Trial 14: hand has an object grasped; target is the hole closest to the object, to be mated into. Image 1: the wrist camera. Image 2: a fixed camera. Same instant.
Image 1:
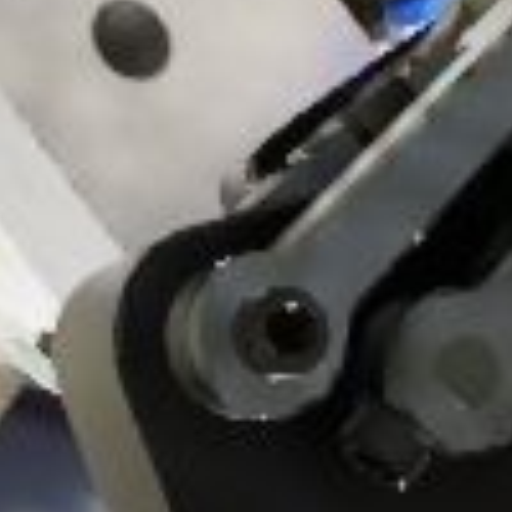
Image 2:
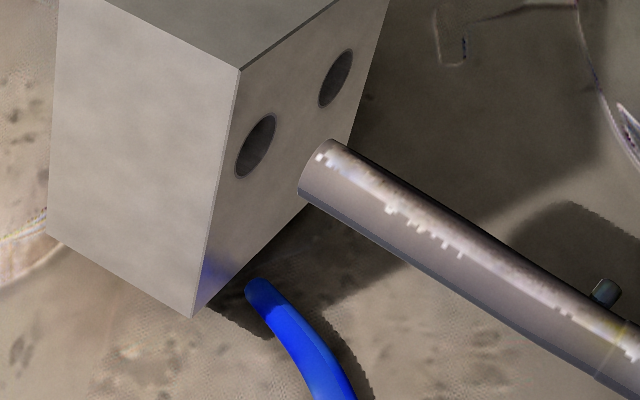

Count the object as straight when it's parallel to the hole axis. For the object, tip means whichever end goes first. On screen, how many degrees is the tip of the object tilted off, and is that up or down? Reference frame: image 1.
3°, down
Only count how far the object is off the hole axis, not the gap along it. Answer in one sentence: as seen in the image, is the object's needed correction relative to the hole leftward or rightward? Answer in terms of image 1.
Its needed correction is rightward.
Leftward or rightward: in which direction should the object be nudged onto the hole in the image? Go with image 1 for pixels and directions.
Rightward
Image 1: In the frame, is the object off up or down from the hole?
down
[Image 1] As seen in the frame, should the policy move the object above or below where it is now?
Above
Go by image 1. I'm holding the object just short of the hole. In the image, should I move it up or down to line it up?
up
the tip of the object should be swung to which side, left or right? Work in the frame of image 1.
right
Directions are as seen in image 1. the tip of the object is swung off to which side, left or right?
left
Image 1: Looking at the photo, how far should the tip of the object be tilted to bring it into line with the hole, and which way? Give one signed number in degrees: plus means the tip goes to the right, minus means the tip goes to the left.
3°
